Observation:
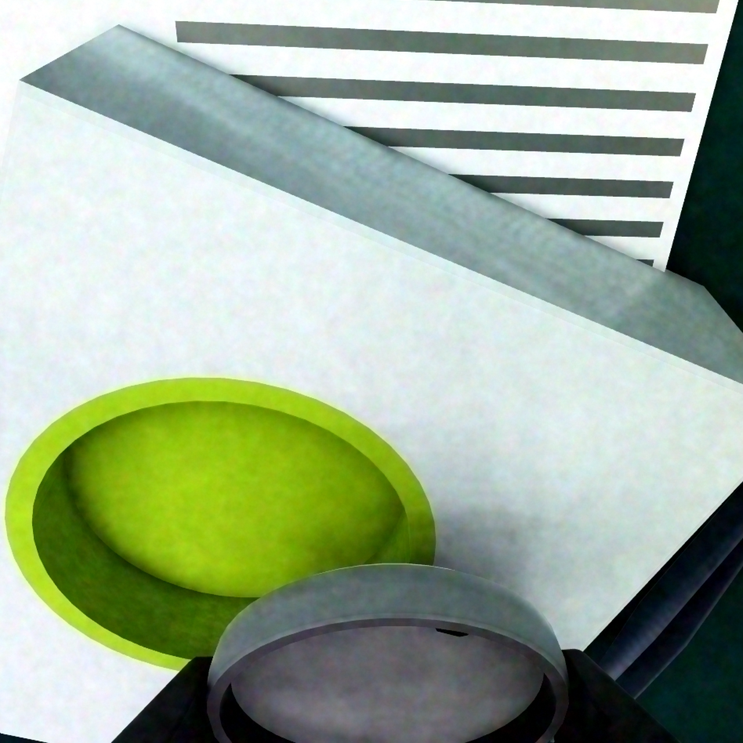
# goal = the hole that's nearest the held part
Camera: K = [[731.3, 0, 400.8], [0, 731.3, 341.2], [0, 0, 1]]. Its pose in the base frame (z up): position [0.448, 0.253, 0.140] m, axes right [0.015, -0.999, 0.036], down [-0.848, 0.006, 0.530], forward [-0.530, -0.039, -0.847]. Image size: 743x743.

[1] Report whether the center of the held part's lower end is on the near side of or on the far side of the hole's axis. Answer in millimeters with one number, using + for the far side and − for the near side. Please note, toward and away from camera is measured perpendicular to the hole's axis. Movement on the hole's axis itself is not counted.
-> 6.9
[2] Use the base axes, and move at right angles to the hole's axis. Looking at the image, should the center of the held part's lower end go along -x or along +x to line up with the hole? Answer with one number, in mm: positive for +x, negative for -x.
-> 9.5
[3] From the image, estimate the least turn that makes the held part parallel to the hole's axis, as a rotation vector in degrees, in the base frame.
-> [0, 6, 0]
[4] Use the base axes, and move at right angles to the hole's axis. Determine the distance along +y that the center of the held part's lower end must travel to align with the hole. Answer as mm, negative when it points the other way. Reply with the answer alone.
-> 23.4
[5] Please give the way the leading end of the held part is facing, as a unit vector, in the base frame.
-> [0.10, 0.00, -1.00]
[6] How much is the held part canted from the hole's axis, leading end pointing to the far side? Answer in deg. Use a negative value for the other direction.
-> -6
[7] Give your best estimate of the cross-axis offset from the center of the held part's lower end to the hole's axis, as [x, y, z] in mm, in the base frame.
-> [9.5, 23.4, 0.0]
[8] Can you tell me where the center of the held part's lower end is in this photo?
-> [387, 653]
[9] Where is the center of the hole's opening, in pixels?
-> [226, 549]
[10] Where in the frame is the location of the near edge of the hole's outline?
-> [226, 401]
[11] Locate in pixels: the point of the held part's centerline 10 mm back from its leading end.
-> [389, 726]
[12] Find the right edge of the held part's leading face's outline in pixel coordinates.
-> [545, 659]
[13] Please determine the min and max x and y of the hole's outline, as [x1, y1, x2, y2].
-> [31, 400, 411, 663]
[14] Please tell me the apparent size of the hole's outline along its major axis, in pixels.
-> 380 px
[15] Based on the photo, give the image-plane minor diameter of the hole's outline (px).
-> 260 px
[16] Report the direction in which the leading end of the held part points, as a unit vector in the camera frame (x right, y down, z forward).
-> [-0.03, -0.61, 0.79]
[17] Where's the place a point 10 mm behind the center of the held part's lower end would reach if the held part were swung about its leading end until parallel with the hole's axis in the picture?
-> [389, 722]
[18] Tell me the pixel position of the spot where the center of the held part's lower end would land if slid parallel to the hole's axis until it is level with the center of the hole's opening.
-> [386, 590]
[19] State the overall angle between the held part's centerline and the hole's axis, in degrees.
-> 6°
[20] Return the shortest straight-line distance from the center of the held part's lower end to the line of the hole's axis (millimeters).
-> 25.2 mm
